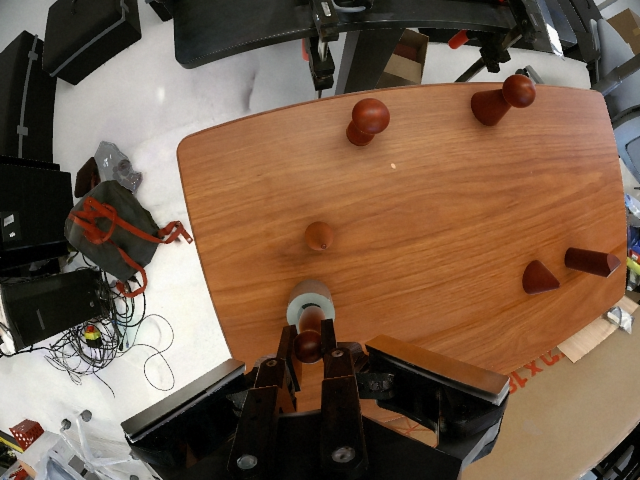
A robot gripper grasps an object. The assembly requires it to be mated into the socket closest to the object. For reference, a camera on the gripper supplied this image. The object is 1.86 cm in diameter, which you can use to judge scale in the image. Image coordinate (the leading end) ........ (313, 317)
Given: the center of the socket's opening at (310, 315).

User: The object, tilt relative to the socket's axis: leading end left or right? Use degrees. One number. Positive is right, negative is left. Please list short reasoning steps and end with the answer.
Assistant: Leading end at (313, 317)
50 mm back along its center line: (310, 339)
If it were straight, that would be at (314, 347)
The difference has a component of 3.6 px left
At about 1.76 px/mm, that's 3.6 / 1.76 = 2.0 mm
Its rear end leans asin(2.0 / 50) = 2° that way, so its leading end points right
Answer: 2
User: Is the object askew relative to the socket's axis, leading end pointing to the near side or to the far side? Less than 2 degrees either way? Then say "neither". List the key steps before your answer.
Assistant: If it were straight, the object would be seen about 21° from end-on
It's seen about 15° from end-on
Its rear end leans 21 - 15 = 6° to the near side, so its leading end points to the far side
Answer: far side
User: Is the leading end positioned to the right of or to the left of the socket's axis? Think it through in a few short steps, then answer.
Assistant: Leading end at (313, 317), socket at (310, 315)
Gap along the axis ≈ 2.7 mm
Pushed straight in, it lands at (313, 315)
Its miss has a component of 2.3 px right
Scale that way ≈ 1.34 px/mm
Offset = 2.3 / 1.34 = 1.7 mm
Answer: right
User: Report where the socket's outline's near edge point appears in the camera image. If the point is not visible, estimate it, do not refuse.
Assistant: (310, 303)
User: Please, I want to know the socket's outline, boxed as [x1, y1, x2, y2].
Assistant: [297, 303, 324, 328]
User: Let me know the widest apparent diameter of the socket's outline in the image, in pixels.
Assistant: 27 px
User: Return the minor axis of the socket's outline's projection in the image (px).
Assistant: 25 px
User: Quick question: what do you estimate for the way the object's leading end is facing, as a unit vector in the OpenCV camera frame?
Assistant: [0.01, 0.01, 1.00]
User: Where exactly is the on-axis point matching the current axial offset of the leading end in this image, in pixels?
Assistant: (310, 317)
